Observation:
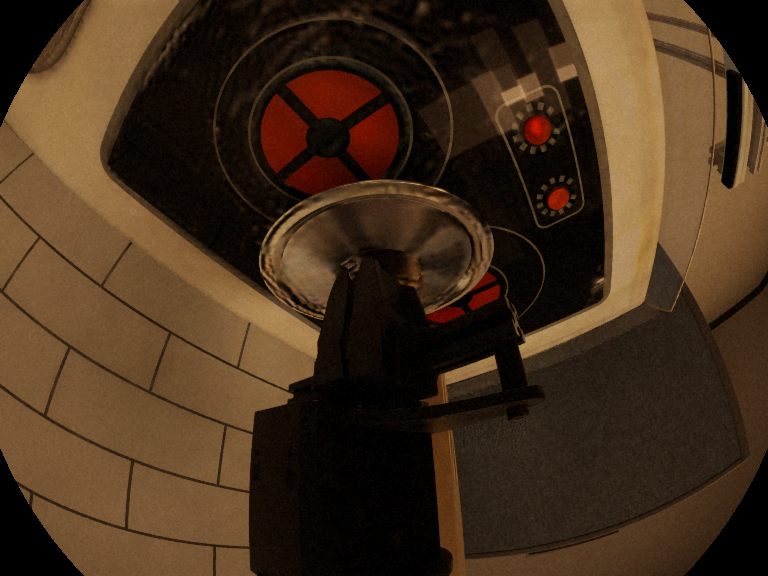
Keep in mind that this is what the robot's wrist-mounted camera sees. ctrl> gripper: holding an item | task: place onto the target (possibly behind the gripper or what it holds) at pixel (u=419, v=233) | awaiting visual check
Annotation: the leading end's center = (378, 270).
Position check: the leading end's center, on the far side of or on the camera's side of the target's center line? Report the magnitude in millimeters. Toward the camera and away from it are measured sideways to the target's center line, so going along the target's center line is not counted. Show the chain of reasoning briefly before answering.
Leading end at (378, 270), target at (419, 233)
Gap along the axis ≈ 14.9 mm
Pushed straight on, it lands at (377, 247)
Its miss has a component of 9.7 px away from the camera
Scale that way ≈ 1.66 px/mm
Offset = 9.7 / 1.66 = 5.8 mm
Answer: far side, 5.8 mm

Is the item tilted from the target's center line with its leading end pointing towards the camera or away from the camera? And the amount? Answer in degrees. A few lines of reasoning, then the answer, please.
If it were straight, the item would be seen about 46° from end-on
It's seen about 55° from end-on
Its back end leans 55 - 46 = 9° away from the camera, so its leading end points towards the camera
Answer: towards, 9°

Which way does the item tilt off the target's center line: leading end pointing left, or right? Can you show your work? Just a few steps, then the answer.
Leading end at (378, 270)
10 mm back along its center line: (380, 289)
If it were straight, that would be at (378, 287)
The difference has a component of 1.0 px right
At about 2.43 px/mm, that's 1.0 / 2.43 = 0.4 mm
Its back end leans asin(0.4 / 10) = 2° that way, so its leading end points left
Answer: left

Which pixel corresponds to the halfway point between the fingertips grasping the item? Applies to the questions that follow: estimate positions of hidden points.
(372, 274)

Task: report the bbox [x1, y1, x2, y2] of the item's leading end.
[277, 191, 476, 314]

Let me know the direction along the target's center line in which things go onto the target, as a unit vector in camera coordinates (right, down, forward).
[-0.03, -0.76, 0.65]

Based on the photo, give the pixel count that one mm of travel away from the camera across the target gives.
1.7
